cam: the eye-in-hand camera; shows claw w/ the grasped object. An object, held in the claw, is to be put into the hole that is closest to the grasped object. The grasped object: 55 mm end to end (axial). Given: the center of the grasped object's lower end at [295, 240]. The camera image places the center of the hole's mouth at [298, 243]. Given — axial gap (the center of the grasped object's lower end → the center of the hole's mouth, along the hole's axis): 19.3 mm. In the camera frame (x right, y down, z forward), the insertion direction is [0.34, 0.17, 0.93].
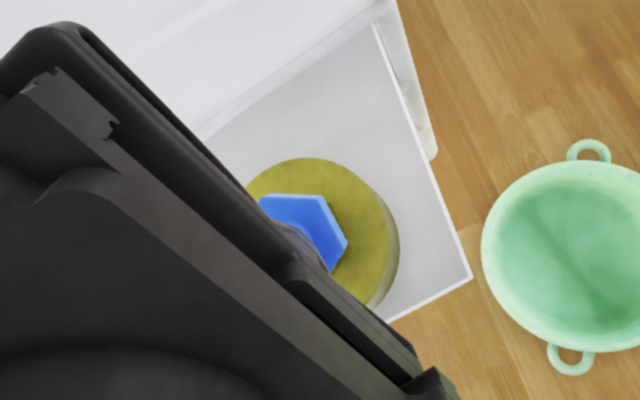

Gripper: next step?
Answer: Tilt the object's rear end 14° toward the top of the picture and 13° further from the camera, pivoting on its leading end. Shift the object 5.9 mm further from the camera. Then push it straight in.
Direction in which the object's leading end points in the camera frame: [0.17, -0.11, 0.98]
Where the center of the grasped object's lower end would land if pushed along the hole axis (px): [310, 243]
